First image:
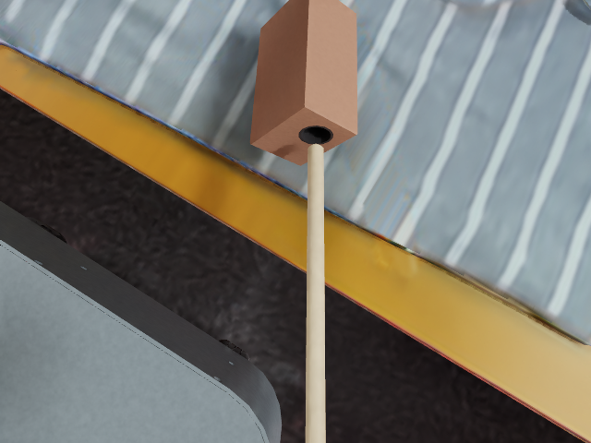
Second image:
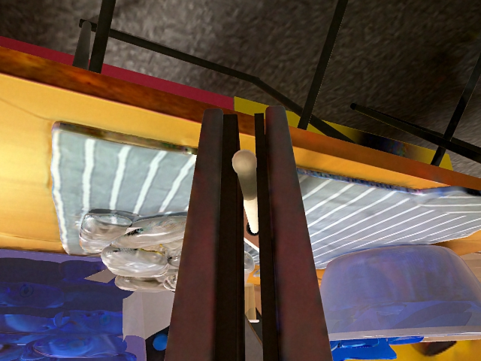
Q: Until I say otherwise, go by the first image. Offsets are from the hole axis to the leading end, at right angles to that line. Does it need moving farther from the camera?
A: Yes.

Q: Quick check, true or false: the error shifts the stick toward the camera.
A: True

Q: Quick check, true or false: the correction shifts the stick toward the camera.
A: False

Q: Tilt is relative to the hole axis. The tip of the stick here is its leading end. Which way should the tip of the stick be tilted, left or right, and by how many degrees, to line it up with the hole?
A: Right, 2 degrees

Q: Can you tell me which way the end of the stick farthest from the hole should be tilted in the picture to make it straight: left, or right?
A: Left

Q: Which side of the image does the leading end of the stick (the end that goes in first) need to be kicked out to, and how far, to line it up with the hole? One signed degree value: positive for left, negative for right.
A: -2°
